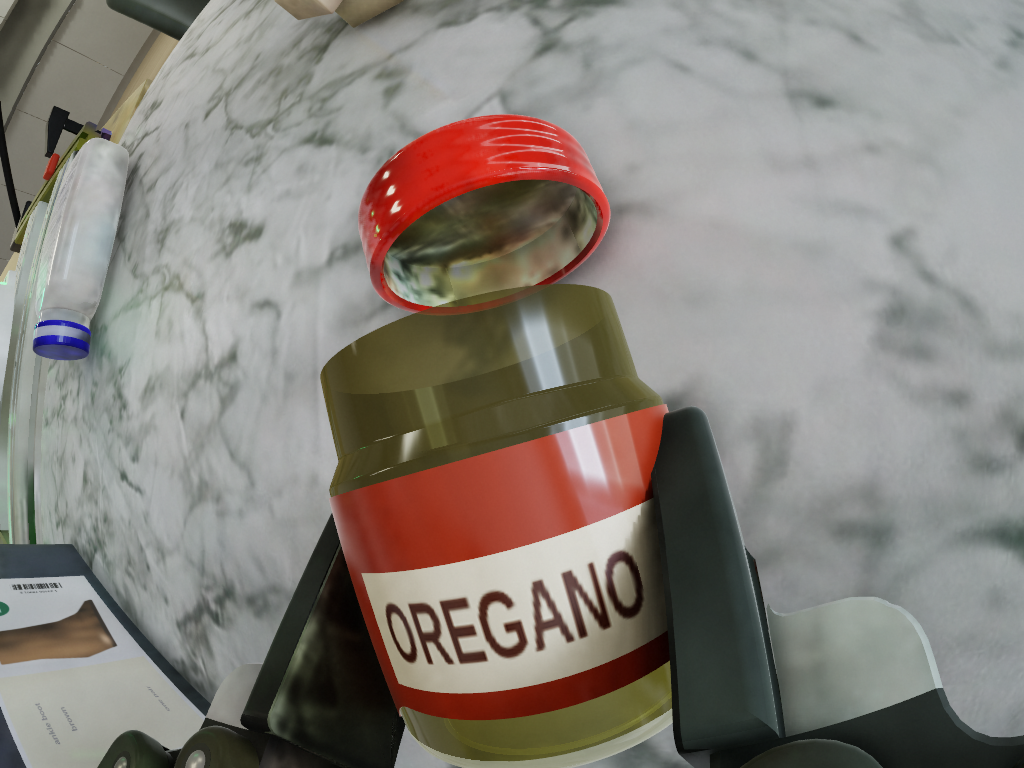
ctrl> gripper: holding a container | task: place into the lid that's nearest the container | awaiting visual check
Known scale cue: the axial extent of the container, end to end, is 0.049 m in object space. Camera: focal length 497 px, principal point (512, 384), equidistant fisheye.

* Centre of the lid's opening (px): (494, 256)
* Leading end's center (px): (468, 348)
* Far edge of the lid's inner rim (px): (505, 302)
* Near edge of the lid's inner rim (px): (478, 186)
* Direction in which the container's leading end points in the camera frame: [-0.27, -0.95, 0.16]
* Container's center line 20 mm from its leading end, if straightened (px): (513, 492)
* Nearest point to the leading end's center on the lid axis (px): (530, 360)
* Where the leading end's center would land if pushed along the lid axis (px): (433, 229)
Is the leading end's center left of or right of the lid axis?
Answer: Left
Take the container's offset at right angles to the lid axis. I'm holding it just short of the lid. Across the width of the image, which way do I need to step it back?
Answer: To the right.
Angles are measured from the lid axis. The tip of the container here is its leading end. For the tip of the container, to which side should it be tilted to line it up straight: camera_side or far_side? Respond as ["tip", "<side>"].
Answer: ["tip", "far_side"]
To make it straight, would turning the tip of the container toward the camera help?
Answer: No
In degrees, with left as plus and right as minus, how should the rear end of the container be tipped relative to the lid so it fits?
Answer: -2°
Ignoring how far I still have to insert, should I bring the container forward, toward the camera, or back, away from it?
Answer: I should bring it back.
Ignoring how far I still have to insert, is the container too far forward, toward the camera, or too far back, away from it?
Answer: It's too far forward.
